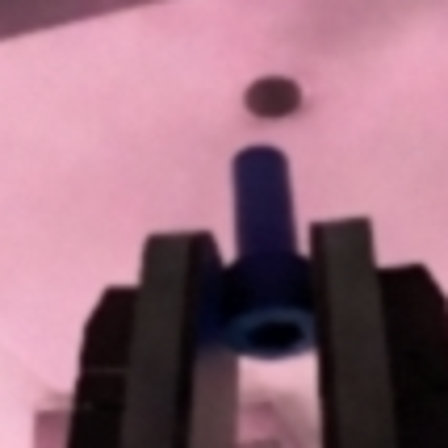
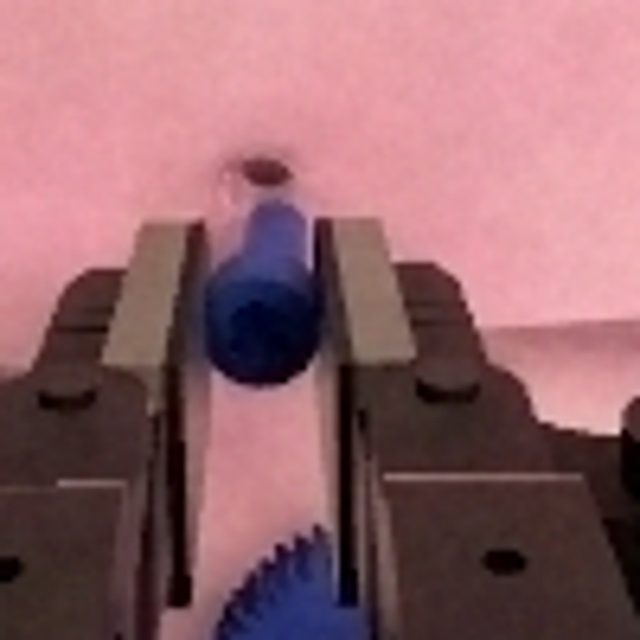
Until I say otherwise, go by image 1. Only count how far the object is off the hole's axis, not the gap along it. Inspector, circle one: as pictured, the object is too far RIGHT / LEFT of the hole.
Left
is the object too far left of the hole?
yes
